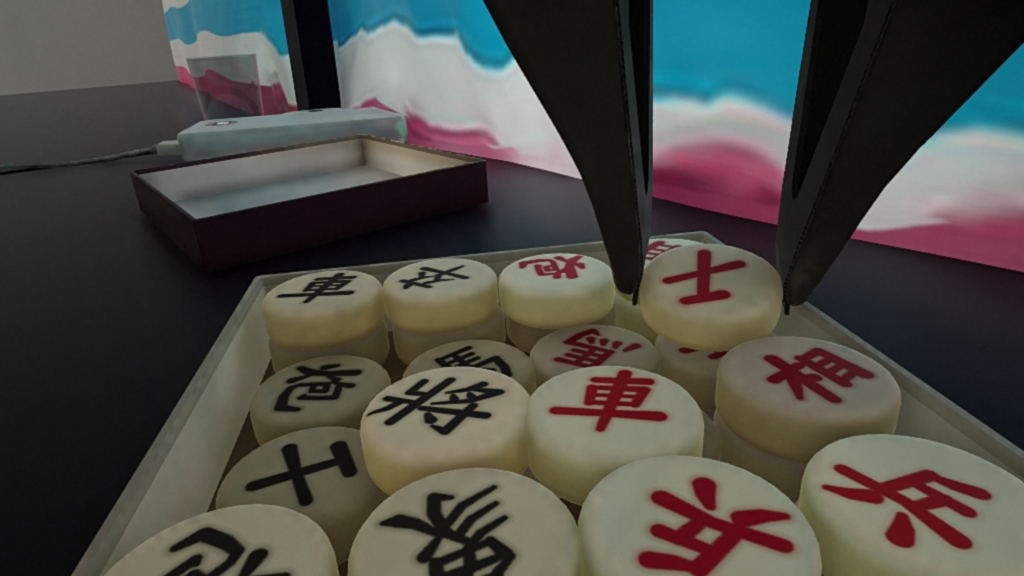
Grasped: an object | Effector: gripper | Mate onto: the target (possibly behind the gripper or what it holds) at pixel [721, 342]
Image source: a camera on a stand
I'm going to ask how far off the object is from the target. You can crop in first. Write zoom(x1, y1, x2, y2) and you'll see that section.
zoom(470, 200, 790, 520)
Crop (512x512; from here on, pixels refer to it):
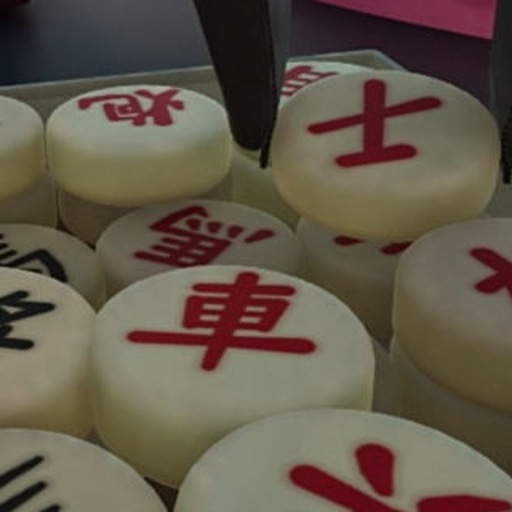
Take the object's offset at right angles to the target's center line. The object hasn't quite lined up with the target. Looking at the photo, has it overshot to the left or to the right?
It has overshot to the left.
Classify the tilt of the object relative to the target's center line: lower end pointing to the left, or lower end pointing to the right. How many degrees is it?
left, 1°
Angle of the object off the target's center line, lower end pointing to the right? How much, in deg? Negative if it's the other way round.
-1
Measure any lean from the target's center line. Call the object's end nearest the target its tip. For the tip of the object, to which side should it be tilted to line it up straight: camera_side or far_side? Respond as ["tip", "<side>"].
["tip", "camera_side"]
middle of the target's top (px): x=402, y=227
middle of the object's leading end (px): x=379, y=180
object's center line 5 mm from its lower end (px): x=382, y=148
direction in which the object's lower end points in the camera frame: [0.10, 0.82, 0.56]
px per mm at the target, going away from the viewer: 3.6
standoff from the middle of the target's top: 6.4 mm
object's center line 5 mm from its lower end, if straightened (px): x=382, y=144
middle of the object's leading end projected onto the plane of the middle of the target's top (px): x=376, y=226
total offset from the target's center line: 3.1 mm
